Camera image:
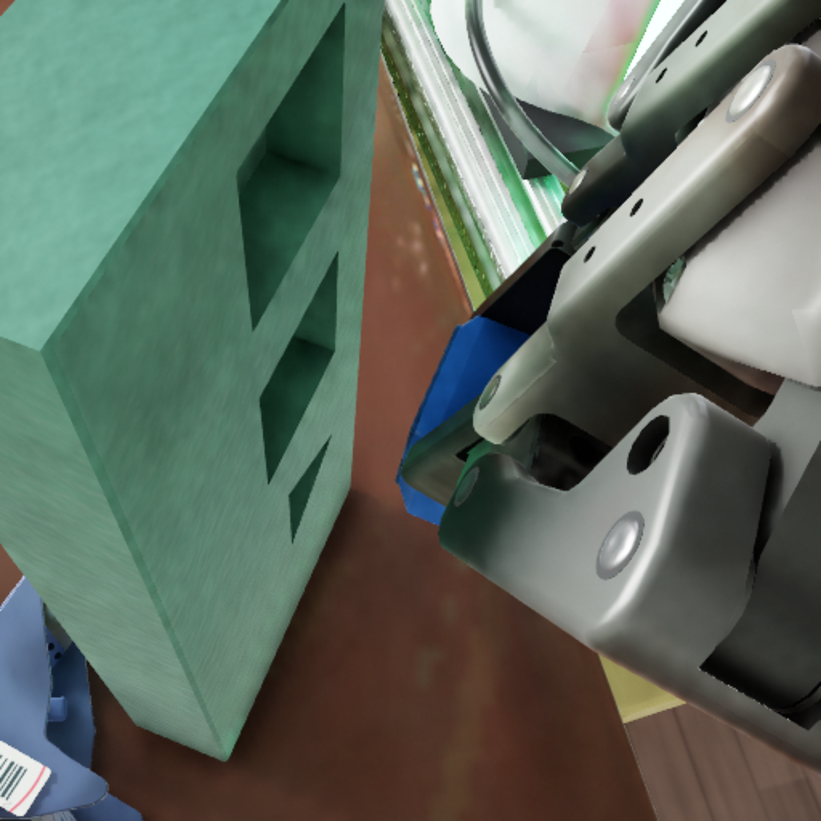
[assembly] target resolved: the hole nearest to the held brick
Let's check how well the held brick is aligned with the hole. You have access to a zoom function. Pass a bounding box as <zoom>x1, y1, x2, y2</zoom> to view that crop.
<zoom>50, 150, 490, 590</zoom>
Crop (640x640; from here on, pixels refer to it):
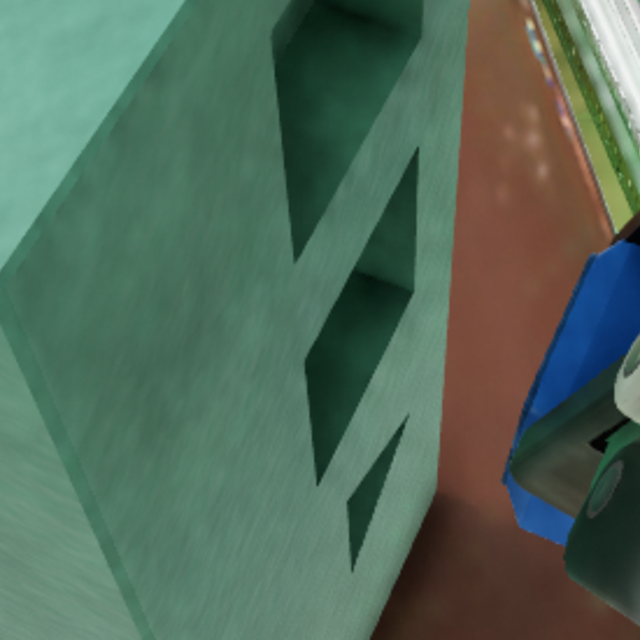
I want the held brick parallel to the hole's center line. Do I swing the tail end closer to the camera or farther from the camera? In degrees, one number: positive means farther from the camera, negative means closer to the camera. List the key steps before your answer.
If it were straight, the held brick would be seen about 85° from end-on
It's seen about 87° from end-on
Its tail end leans 87 - 85 = 2° farther from the camera, so its leading end points closer to the camera
Answer: -2
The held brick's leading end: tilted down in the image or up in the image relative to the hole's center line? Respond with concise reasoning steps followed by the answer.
Leading end at (545, 369)
10 mm back along its center line: (613, 397)
If it were straight, that would be at (613, 395)
The difference has a component of 2.7 px down in the image
At about 7.38 px/mm, that's 2.7 / 7.38 = 0.4 mm
Its tail end leans asin(0.4 / 10) = 2° that way, so its leading end points up in the image
Answer: up
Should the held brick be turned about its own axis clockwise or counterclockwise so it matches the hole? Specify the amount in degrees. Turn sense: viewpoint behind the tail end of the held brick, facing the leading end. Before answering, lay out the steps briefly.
Across its leading end, its midline runs from (508, 452) to (579, 292)
Matched to the hole, that would run from (508, 453) to (579, 291)
So it's rolled about 1° clockwise
Answer: counterclockwise, 1°
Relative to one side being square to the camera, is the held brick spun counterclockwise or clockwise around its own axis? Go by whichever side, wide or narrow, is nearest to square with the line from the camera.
clockwise
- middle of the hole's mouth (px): (366, 322)
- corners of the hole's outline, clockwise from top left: (418, 143), (414, 291), (317, 488), (304, 361)
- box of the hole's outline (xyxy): [304, 143, 418, 488]
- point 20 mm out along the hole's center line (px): (498, 371)
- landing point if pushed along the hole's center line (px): (367, 304)
